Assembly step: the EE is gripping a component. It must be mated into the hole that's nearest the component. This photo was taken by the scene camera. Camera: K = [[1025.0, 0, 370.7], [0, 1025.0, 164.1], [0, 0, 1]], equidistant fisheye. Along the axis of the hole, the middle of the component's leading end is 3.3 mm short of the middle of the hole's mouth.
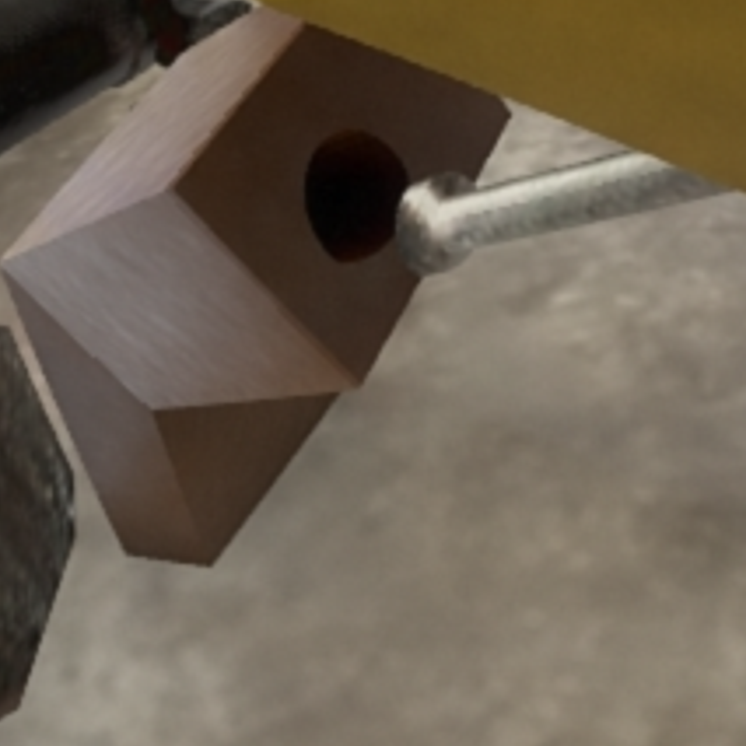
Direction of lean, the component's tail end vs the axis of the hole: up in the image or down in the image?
down
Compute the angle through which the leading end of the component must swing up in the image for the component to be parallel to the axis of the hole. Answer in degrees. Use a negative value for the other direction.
-2
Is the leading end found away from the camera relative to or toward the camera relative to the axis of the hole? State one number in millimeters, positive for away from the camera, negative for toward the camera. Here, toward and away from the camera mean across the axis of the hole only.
4
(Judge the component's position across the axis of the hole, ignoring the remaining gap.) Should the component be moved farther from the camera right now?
No
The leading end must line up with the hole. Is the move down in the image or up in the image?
up
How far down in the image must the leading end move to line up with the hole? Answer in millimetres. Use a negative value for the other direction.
-4
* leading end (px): (426, 224)
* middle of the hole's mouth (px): (355, 193)
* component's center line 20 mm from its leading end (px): (622, 179)
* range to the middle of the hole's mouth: 8.6 cm
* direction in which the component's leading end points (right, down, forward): [-0.66, 0.20, 0.72]
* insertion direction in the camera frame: [-0.66, 0.24, 0.72]
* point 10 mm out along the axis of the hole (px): (439, 165)
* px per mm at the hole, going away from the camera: 8.8
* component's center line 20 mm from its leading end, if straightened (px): (620, 169)
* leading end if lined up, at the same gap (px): (381, 184)
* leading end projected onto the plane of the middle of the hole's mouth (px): (400, 232)
